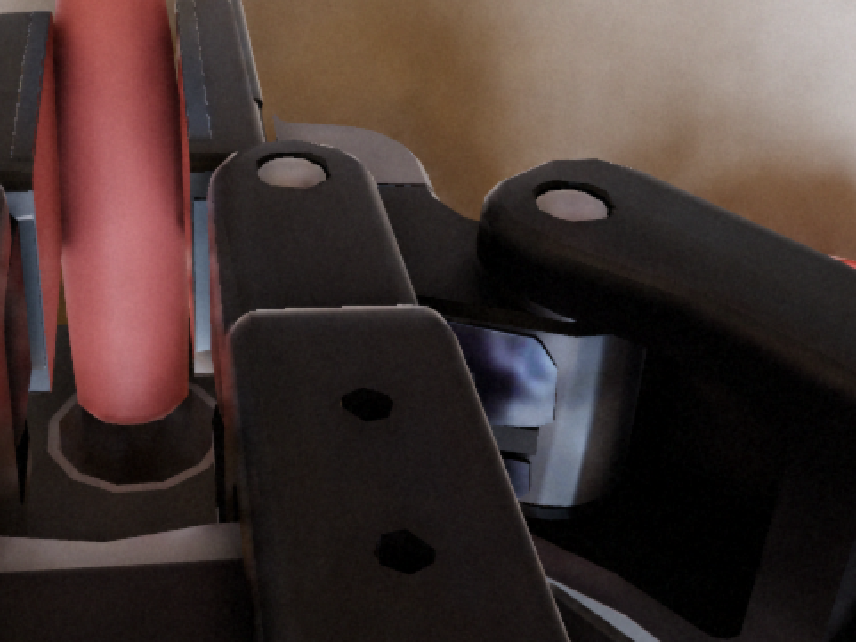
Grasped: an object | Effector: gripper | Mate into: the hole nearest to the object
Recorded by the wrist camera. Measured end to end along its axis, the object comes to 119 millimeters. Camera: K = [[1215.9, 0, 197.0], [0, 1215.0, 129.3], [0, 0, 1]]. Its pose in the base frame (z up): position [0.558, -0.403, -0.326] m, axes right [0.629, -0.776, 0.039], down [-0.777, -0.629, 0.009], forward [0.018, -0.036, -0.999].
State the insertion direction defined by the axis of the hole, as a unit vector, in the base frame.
[-0.68, -0.61, -0.41]
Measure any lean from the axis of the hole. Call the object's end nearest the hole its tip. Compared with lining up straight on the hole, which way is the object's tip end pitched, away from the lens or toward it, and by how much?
Toward the lens, 20°
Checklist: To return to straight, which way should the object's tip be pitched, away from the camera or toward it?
The tip should be pitched 20° away from the camera.
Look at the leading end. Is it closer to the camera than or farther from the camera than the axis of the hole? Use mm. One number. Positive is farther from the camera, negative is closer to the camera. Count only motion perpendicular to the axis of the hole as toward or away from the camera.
-0.6
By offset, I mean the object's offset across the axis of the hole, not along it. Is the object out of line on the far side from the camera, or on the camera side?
On the camera side, 0.6 mm.
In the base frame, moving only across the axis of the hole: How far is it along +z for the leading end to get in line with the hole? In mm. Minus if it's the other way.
-0.6
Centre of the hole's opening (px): (137, 429)
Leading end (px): (133, 412)
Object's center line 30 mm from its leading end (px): (119, 133)
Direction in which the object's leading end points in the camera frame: [0.04, 0.99, 0.09]
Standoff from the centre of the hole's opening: 2.8 mm
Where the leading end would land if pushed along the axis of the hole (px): (134, 433)
